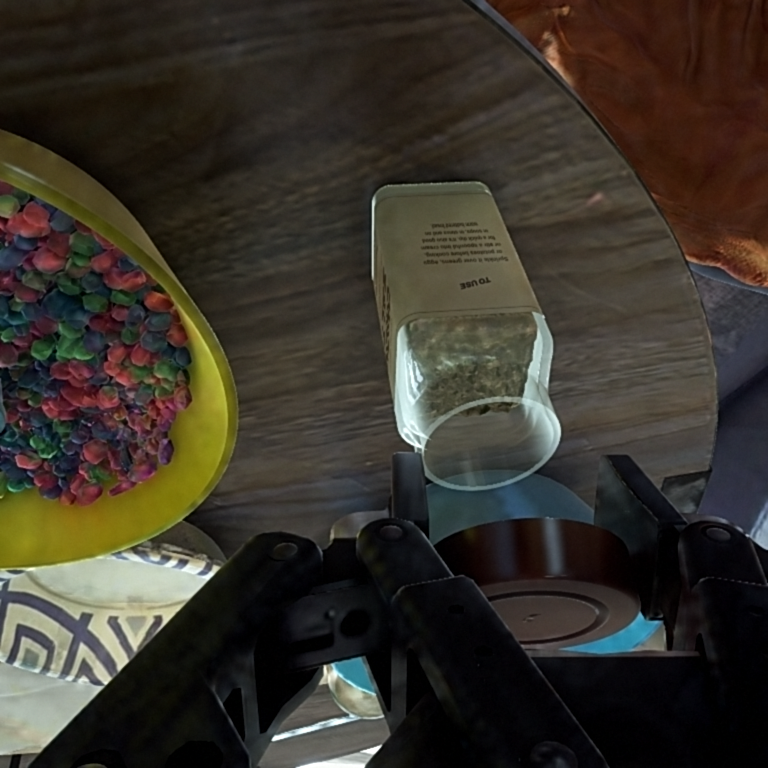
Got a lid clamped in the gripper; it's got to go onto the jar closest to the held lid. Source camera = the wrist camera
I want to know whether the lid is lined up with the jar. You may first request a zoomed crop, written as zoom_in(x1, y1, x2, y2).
zoom_in(300, 290, 680, 670)
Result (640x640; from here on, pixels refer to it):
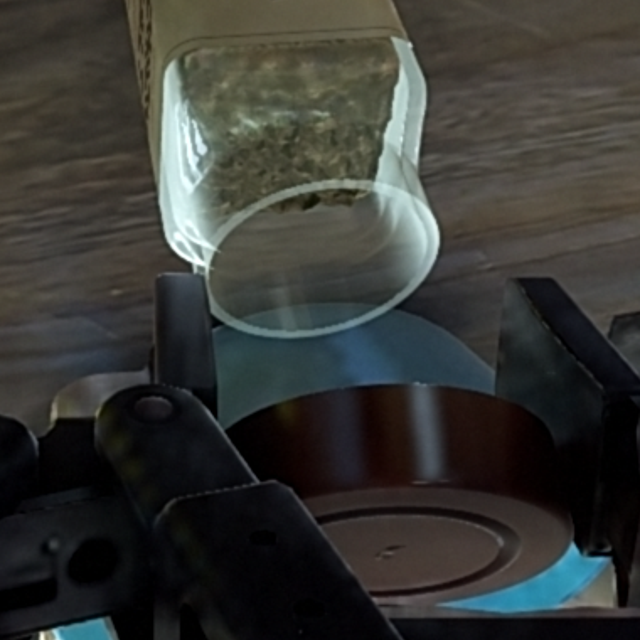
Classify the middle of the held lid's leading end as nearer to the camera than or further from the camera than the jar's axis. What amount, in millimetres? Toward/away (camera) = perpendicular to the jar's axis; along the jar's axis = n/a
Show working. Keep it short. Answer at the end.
Leading end at [375, 460], jar at [317, 264]
Gap along the axis ≈ 37.7 mm
Pushed straight on, it lands at [313, 240]
Its miss has a component of 24.5 px nearer to the camera
Scale that way ≈ 4.0 px/mm
Offset = 24.5 / 4.0 = 6.1 mm
So: 6.1 mm nearer
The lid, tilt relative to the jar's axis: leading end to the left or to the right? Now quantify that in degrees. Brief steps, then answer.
Leading end at [375, 460]
10 mm back along its center line: [384, 536]
If it were straight, that would be at [396, 532]
The difference has a component of 12.0 px to the left
At about 8.13 px/mm, that's 12.0 / 8.13 = 1.5 mm
Its tail end leans asin(1.5 / 10) = 9° that way, so its leading end points to the right
So: 9° right
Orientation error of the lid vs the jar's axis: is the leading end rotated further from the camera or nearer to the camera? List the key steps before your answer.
If it were straight, the lid would be seen about 62° from end-on
It's seen about 67° from end-on
Its tail end leans 67 - 62 = 5° further from the camera, so its leading end points nearer to the camera
So: Nearer
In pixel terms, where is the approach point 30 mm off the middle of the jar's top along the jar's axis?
[364, 432]
